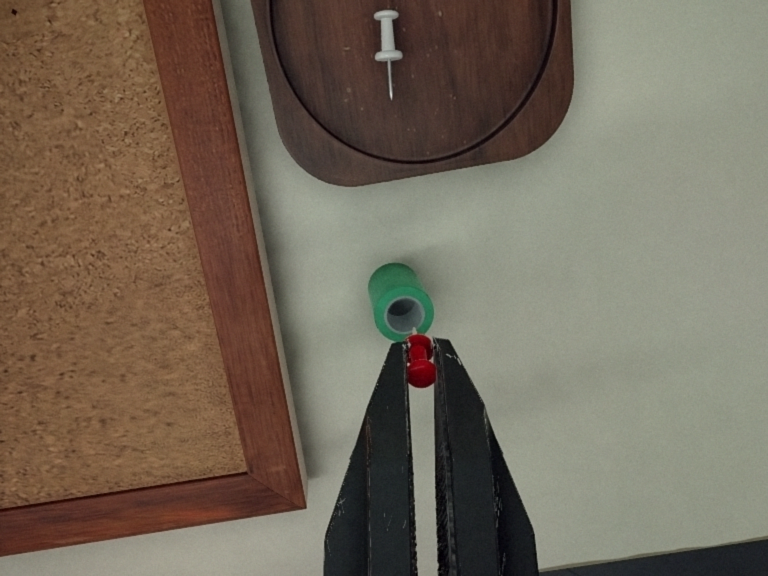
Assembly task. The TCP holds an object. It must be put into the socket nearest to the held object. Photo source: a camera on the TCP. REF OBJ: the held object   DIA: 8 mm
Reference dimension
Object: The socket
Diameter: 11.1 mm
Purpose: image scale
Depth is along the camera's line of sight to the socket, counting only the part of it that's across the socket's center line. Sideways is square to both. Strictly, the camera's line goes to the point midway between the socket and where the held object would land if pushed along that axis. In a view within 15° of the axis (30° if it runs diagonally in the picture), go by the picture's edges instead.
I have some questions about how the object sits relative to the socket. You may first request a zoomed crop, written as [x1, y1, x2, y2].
[300, 210, 500, 410]
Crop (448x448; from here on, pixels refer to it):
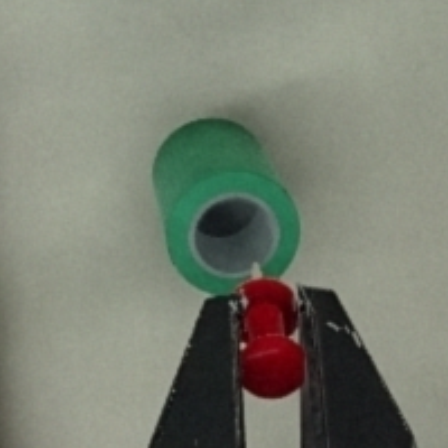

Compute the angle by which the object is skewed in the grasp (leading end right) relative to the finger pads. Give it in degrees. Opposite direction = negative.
-1
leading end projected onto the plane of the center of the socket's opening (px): (222, 182)
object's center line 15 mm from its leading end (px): (265, 327)

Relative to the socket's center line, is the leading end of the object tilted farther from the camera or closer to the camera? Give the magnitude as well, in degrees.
3 degrees closer
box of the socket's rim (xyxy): [194, 197, 273, 272]
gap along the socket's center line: 29 mm

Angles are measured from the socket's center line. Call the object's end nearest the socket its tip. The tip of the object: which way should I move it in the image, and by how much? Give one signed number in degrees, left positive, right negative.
6°

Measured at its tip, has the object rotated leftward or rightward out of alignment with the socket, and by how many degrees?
Rightward, 6°
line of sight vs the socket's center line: 22 degrees

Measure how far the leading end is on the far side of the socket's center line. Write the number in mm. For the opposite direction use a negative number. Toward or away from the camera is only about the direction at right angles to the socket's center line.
-8

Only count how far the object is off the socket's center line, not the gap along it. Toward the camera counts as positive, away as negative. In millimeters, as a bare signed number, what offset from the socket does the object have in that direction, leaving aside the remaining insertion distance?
8
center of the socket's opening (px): (234, 235)
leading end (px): (254, 261)
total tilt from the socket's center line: 6 degrees
